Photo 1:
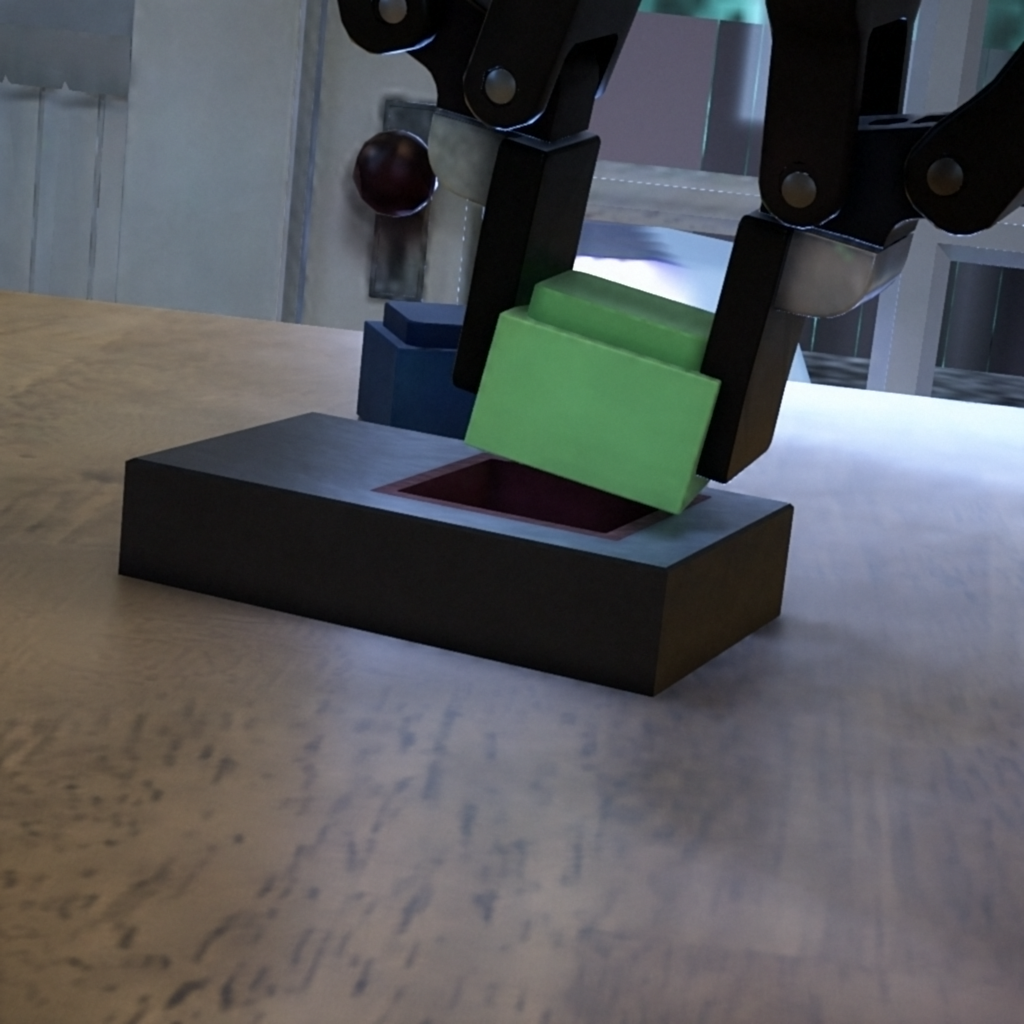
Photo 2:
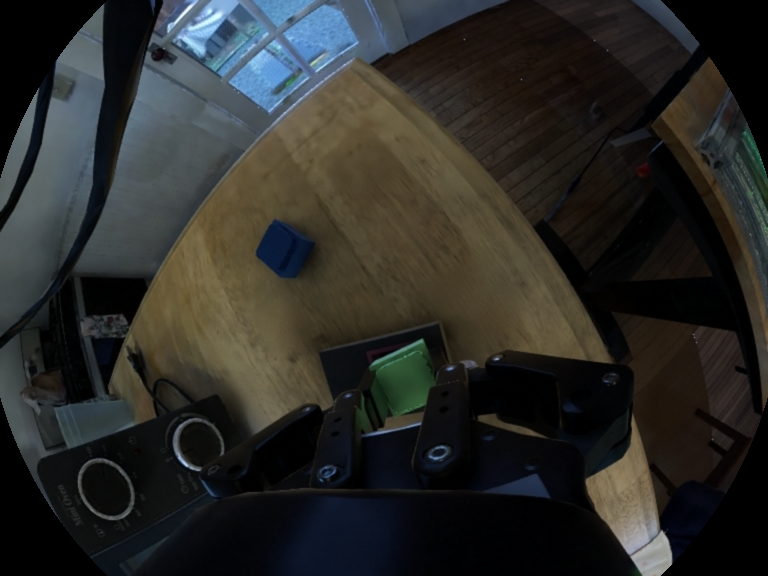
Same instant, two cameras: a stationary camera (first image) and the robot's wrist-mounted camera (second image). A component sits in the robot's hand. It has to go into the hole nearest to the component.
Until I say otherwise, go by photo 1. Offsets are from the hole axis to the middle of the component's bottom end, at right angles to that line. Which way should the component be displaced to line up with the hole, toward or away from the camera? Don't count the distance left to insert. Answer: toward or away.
away

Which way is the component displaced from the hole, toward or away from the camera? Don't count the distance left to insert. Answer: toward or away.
toward

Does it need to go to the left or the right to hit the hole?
left

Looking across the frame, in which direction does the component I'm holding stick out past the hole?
To the right.

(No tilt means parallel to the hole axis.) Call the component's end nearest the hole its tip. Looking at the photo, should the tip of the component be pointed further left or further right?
It should be pointed further right.

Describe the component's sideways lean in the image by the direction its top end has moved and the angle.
Right, 10°

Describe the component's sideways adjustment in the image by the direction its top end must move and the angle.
Left, 10°
